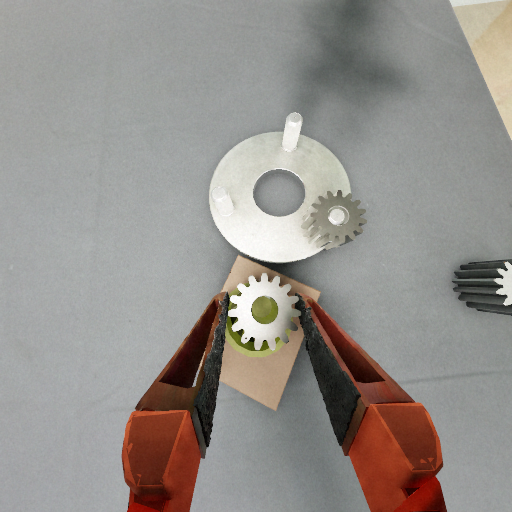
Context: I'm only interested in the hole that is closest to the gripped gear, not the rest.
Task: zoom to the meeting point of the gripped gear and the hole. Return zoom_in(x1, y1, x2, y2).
zoom_in(190, 230, 350, 390)
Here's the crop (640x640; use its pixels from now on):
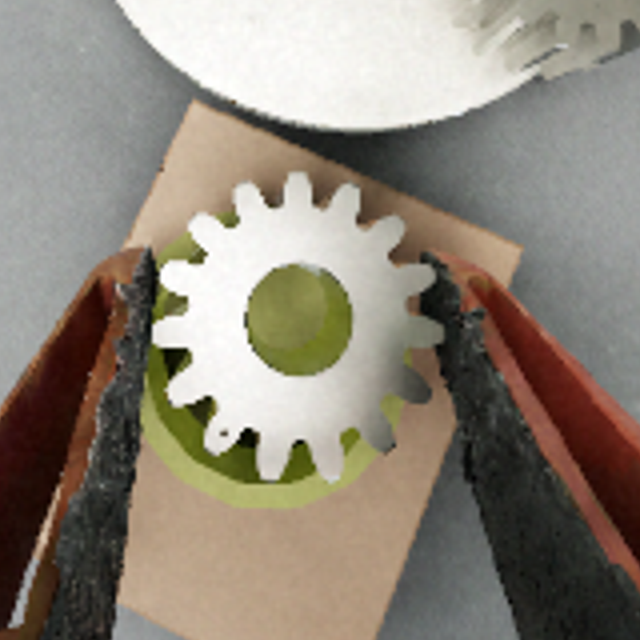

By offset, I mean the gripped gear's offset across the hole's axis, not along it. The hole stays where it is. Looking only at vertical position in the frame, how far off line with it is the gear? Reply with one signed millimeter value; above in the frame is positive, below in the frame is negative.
+8.7 mm

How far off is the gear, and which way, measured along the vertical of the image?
8.7 mm toward the top

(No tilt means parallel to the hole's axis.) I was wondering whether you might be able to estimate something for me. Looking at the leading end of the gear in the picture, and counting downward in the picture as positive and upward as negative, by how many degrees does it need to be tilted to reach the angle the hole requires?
-6°

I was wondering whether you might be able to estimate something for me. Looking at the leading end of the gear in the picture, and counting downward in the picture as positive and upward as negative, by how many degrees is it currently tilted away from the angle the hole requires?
+6°

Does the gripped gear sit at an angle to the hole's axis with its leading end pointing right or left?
left

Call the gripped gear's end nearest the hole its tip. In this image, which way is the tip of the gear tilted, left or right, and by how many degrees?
Left, 4 degrees

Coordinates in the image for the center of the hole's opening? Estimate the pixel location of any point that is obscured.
(265, 351)

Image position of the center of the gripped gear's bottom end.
(285, 305)

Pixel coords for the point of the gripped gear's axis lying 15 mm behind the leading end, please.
(292, 312)

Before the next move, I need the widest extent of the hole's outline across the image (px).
258

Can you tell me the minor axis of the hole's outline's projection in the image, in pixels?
243

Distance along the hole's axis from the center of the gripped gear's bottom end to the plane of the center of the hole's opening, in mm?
Hard to tell from nearly end-on: probably 0 to 6 mm. A look from the side would help.
